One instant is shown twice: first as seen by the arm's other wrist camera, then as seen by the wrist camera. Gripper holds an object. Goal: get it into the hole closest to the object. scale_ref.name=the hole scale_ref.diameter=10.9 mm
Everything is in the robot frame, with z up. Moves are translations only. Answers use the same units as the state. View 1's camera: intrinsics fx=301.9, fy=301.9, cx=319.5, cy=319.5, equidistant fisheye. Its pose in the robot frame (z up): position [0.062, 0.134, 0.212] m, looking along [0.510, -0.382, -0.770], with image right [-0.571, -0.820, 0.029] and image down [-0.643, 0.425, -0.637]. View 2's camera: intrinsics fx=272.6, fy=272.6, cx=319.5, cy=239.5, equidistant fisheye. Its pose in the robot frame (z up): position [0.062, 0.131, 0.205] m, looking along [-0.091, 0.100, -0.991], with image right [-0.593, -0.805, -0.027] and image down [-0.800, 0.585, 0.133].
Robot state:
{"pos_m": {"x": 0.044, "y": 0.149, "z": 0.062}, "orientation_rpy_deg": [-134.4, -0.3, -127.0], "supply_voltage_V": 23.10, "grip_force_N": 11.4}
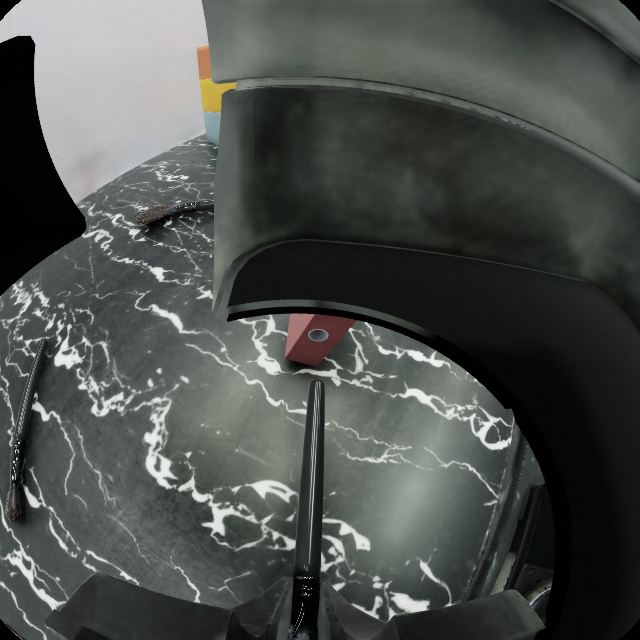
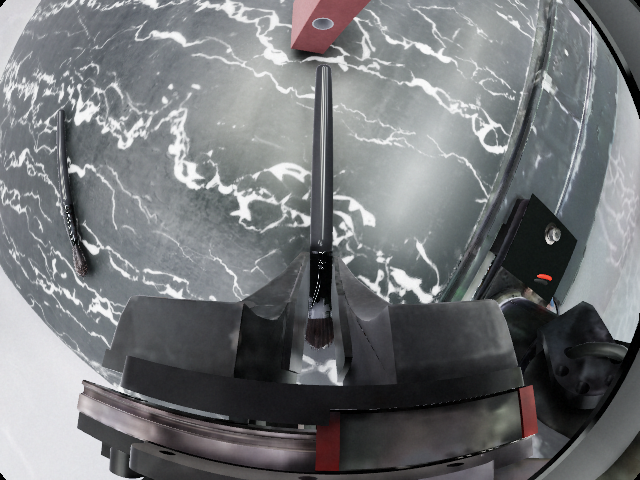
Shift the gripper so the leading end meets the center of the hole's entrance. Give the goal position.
{"x": 0.067, "y": 0.133, "z": 0.067}
